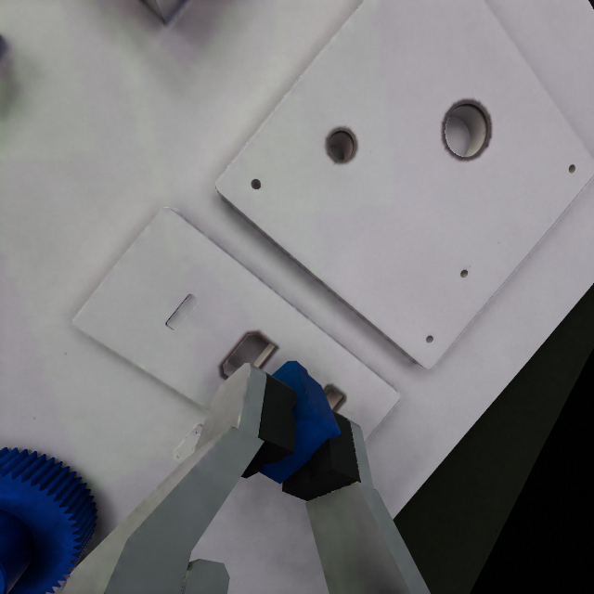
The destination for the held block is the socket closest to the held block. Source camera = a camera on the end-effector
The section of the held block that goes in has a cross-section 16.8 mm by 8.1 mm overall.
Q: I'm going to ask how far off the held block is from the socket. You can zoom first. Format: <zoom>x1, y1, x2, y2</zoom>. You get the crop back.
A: <zoom>190, 310, 360, 480</zoom>
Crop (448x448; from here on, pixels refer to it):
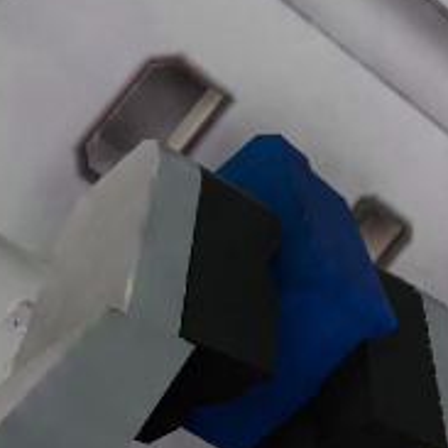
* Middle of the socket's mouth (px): (149, 129)
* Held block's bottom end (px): (241, 183)
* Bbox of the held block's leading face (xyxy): [184, 133, 307, 236]
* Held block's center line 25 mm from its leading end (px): (275, 355)
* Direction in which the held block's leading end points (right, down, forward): [-0.19, -0.33, 0.93]
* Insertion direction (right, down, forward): [-0.15, -0.14, 0.98]
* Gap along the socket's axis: 10.5 mm
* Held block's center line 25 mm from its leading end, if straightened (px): (265, 313)
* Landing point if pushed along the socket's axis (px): (234, 149)
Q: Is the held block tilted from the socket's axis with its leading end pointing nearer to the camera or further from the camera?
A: Nearer
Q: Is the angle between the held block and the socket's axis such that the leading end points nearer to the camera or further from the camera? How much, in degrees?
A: Nearer, 11.1 degrees
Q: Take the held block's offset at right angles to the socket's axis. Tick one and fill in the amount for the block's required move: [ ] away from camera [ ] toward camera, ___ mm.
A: Toward camera, 3.9 mm
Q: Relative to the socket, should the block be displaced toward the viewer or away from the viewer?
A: Toward the viewer
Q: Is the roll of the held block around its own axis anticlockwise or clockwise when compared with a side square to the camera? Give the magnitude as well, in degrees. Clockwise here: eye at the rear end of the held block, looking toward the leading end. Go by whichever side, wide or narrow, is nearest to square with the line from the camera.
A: Anticlockwise, 33.5 degrees
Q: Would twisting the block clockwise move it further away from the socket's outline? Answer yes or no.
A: Yes
